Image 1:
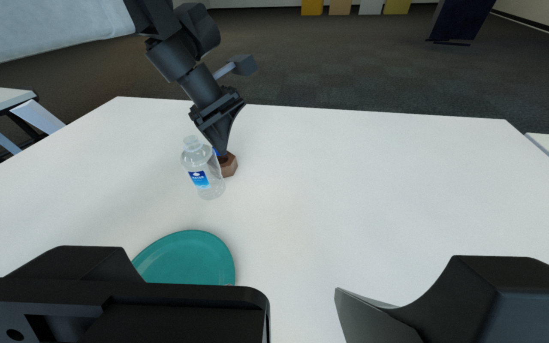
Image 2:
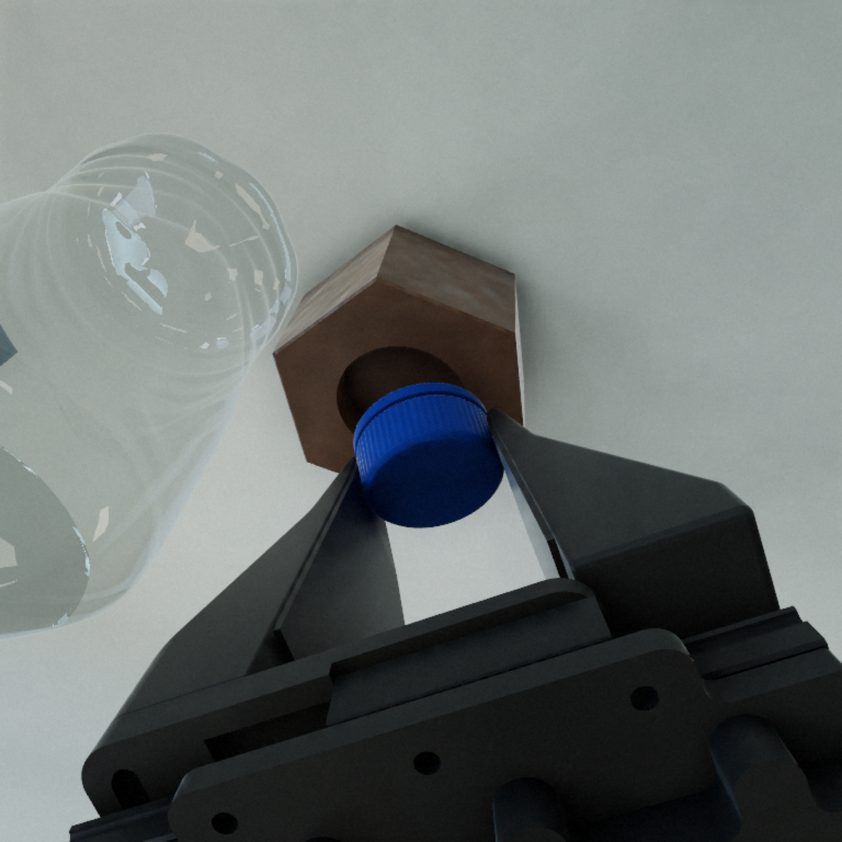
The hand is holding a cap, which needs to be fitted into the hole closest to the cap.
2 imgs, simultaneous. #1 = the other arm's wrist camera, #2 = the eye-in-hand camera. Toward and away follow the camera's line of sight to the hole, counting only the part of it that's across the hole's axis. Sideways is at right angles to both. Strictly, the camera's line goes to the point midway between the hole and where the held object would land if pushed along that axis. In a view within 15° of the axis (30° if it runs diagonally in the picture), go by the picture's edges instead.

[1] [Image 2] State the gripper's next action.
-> Tilt the cap's rear end 18.4° to the left and 5.7° toward the viewer, pivoting on its leading end. Move the cap 5.8 mm to the left and 2.0 mm away from the viewer. Then slide it straight in.
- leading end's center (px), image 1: [219, 153]
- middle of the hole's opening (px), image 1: [221, 159]
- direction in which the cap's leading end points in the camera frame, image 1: [-0.06, 0.89, 0.45]
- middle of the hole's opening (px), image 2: [401, 404]
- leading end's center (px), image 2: [421, 434]
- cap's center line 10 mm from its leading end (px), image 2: [430, 467]
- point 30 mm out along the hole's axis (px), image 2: [382, 487]
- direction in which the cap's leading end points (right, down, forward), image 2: [-0.19, -0.69, 0.70]
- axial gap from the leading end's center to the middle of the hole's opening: 12.7 mm
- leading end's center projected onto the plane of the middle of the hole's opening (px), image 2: [427, 401]
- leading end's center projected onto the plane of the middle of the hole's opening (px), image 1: [220, 157]
